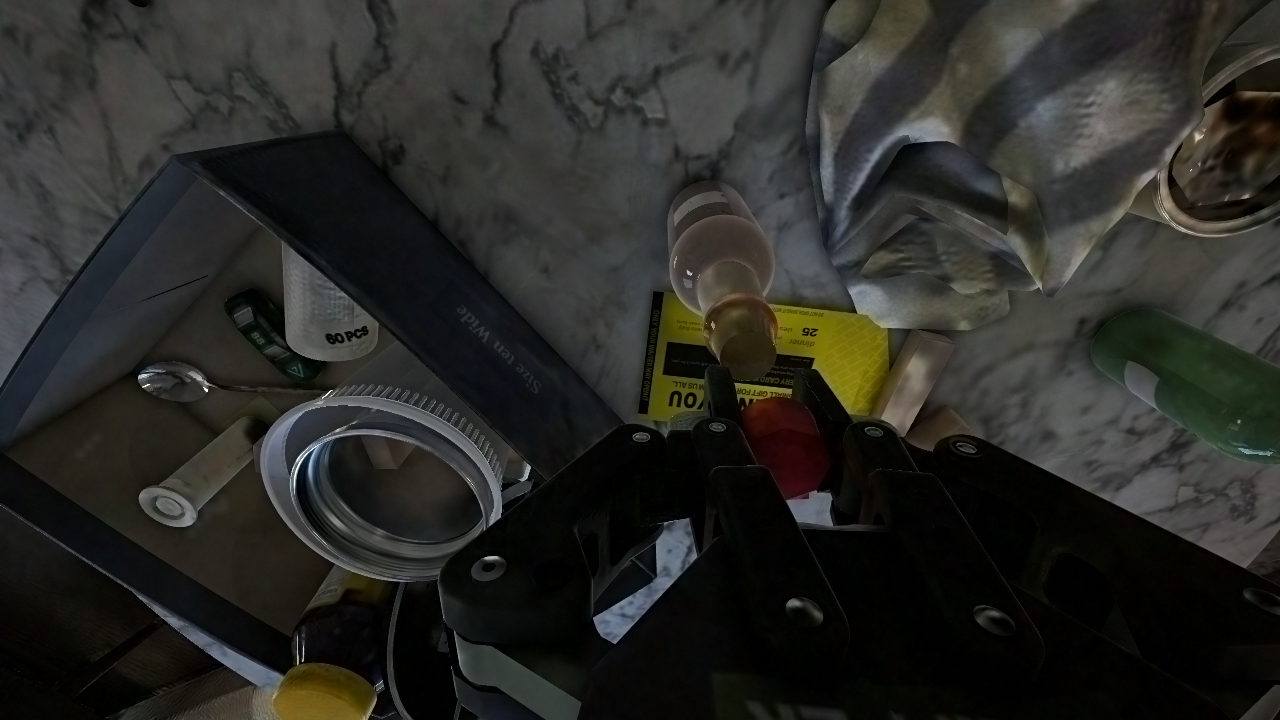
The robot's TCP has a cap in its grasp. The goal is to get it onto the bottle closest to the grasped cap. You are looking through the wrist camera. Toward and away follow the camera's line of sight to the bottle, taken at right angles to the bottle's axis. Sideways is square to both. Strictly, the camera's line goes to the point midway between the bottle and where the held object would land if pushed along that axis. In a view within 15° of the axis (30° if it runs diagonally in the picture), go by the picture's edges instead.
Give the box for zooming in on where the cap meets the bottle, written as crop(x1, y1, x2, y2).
crop(660, 320, 880, 540)
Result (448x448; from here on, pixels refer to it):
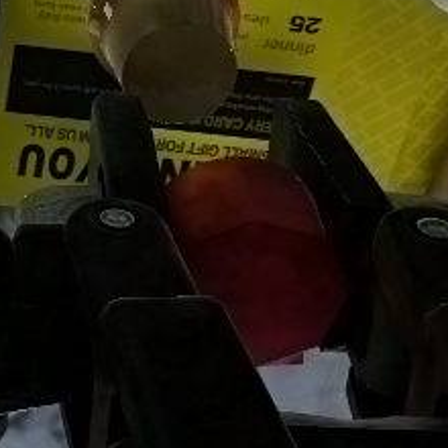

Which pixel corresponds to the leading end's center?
(230, 228)

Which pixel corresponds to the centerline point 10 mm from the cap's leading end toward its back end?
(245, 274)

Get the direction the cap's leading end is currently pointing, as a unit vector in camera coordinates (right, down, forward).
[0.04, -0.48, 0.88]

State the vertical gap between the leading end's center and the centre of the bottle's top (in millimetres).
29.1

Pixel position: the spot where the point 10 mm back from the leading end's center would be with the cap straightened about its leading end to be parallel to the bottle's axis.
(245, 275)

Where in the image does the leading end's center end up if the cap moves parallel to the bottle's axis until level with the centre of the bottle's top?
(197, 119)

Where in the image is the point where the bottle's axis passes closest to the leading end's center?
(210, 179)

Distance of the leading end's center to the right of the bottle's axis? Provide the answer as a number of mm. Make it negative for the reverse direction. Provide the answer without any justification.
0.6

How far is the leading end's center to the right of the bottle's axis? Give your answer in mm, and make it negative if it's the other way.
0.6

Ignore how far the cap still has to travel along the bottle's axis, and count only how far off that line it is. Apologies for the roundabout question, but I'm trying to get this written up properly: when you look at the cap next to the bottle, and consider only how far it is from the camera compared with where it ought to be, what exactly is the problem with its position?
It's too far from the camera

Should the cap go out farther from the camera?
No

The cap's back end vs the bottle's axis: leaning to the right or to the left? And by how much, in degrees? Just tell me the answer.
0 degrees

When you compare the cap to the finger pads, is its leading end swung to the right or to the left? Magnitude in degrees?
0 degrees
